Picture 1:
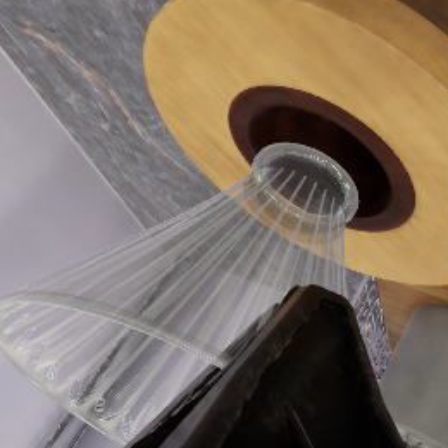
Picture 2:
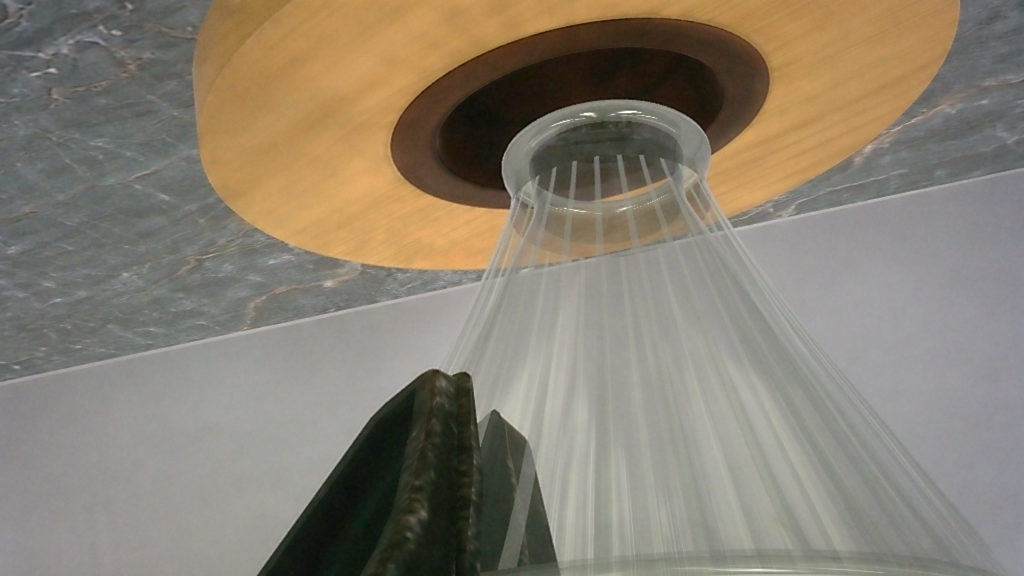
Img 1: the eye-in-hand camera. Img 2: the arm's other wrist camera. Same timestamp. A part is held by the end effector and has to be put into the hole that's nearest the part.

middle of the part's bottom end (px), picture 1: [306, 183]
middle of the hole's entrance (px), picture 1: [318, 166]
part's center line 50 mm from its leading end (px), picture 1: [232, 321]
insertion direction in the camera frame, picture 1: [0.46, -0.79, 0.40]
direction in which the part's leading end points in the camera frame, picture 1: [0.36, -0.76, 0.54]
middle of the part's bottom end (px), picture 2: [605, 157]
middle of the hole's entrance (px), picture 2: [580, 127]
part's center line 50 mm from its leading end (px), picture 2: [632, 451]
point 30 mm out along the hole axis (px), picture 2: [616, 300]
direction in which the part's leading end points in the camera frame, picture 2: [-0.04, -0.89, 0.46]
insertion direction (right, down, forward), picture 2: [-0.17, -0.93, 0.34]
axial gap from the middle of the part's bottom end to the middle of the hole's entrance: 5 mm
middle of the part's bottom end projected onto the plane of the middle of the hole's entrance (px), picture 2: [599, 130]
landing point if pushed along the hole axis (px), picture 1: [314, 170]
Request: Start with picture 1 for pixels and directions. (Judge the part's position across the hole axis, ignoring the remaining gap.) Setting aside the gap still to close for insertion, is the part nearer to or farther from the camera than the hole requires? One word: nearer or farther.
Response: farther
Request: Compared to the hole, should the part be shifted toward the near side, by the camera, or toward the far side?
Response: Toward the near side, 4 mm.
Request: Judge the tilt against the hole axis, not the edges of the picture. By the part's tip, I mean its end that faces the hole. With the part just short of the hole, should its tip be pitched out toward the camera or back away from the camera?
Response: Out toward the camera
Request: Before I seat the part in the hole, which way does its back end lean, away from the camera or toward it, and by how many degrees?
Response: Toward the camera, by 9 degrees.
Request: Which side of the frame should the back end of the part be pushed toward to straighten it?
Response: Left
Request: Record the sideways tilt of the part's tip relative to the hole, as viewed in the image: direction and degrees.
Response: Left, 3°
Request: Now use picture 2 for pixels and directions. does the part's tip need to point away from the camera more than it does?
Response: no
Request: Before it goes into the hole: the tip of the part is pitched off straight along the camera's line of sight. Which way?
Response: Away from the lens
